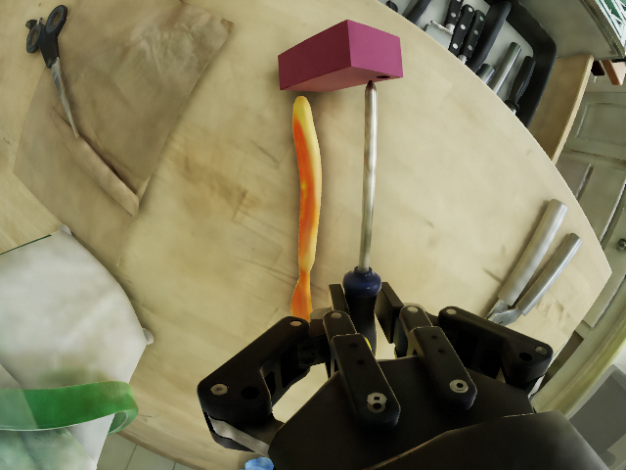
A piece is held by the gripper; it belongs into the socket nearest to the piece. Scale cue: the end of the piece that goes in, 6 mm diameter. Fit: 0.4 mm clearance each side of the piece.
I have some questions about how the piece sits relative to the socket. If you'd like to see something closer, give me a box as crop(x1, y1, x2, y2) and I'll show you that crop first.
crop(320, 50, 420, 150)
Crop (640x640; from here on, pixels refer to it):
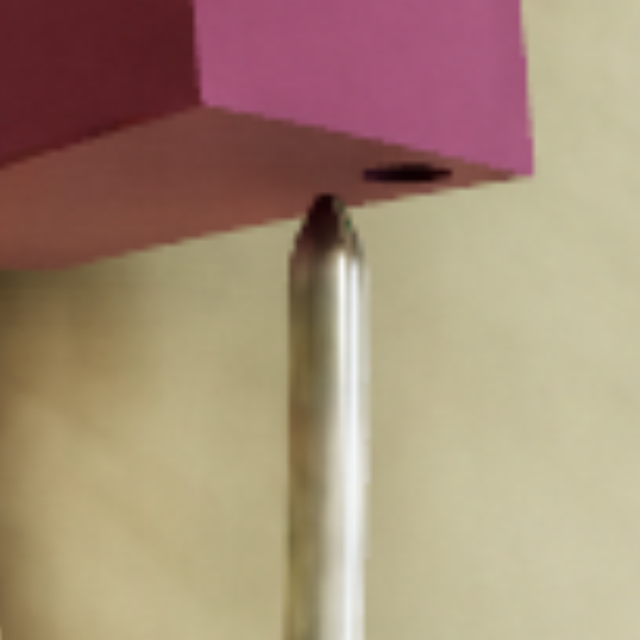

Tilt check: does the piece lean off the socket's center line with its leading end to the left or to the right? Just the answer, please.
right
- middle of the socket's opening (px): (406, 174)
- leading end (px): (327, 196)
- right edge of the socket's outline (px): (453, 174)
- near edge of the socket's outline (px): (407, 165)
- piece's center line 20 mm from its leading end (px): (327, 453)
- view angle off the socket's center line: 78°
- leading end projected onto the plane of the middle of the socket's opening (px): (326, 175)
